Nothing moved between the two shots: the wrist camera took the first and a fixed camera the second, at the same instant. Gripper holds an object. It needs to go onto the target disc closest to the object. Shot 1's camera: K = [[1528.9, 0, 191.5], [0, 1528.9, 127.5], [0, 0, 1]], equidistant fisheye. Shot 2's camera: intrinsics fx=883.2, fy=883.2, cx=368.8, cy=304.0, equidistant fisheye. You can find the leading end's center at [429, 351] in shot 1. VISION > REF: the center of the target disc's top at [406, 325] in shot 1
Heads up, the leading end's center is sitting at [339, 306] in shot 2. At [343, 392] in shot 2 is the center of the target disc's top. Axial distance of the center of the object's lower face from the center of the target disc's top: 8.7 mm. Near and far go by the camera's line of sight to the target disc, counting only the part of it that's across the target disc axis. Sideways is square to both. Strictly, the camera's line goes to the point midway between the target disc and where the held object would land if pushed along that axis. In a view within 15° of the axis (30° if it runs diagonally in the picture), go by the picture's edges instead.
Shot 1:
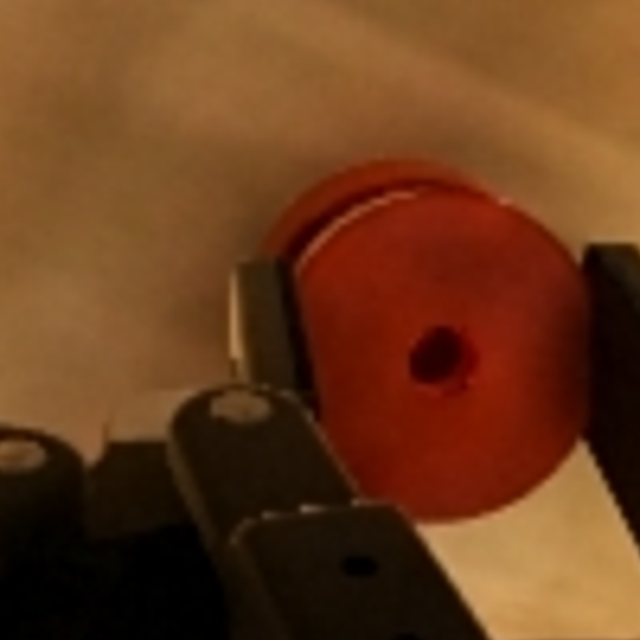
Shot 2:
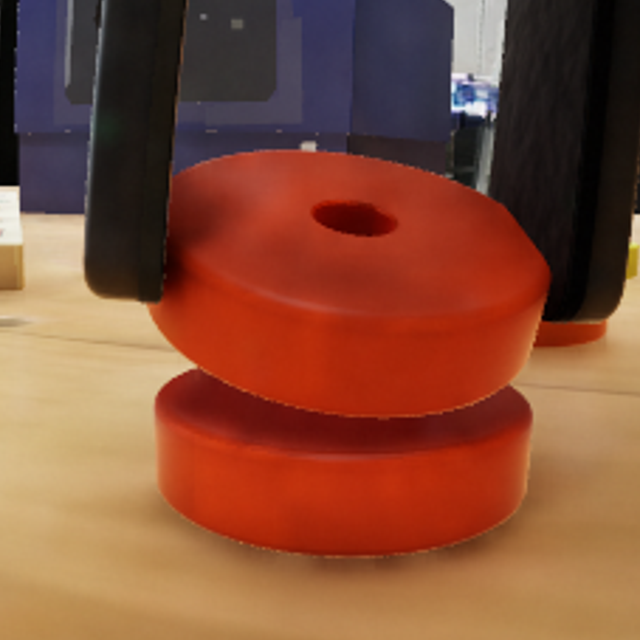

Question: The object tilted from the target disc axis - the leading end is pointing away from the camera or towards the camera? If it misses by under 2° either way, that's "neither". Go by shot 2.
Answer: Away
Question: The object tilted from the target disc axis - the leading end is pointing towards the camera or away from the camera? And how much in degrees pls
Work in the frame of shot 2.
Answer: 18° away
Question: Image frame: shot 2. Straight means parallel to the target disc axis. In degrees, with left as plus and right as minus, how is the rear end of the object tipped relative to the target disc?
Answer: -7°
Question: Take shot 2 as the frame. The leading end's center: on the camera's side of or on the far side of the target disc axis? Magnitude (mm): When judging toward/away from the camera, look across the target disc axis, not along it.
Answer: 0.8 mm to the camera's side
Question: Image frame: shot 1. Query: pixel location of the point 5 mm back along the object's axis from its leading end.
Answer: [436, 356]
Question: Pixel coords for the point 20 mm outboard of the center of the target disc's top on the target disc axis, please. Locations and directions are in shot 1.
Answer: [444, 401]
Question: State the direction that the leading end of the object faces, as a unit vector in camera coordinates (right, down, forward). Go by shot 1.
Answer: [-0.02, 0.03, 1.00]
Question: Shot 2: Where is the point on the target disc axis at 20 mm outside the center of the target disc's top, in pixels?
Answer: [350, 186]
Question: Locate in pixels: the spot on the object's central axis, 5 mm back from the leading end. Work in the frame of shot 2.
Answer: [347, 259]
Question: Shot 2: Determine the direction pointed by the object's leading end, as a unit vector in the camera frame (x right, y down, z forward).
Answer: [-0.16, 0.87, 0.47]
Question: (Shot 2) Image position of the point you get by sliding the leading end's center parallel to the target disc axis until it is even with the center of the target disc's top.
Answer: [337, 394]
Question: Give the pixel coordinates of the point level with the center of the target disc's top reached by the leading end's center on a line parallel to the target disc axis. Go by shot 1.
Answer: [413, 320]
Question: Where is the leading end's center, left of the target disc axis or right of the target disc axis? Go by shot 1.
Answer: Right
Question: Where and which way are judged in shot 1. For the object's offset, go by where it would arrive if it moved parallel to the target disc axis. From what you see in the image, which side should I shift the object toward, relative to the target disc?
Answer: The left
